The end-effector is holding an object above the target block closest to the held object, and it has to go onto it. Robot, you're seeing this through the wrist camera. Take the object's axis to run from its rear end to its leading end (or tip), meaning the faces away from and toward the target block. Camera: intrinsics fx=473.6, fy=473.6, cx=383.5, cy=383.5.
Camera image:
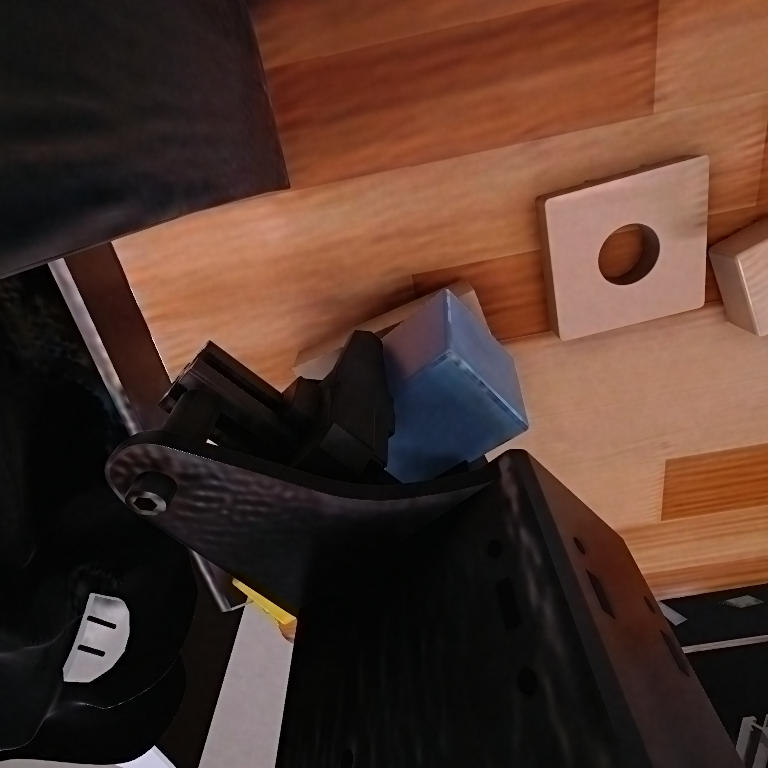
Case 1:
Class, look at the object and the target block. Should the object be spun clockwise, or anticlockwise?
clockwise
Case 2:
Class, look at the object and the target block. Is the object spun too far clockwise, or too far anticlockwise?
anticlockwise
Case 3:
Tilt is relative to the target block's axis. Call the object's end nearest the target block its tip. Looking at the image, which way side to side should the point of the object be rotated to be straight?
Left
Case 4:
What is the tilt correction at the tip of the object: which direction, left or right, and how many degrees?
Left, 7°
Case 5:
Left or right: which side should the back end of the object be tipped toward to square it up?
Right
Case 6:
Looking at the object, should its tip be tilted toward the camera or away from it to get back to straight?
away
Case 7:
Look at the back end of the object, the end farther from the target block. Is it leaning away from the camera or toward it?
Away
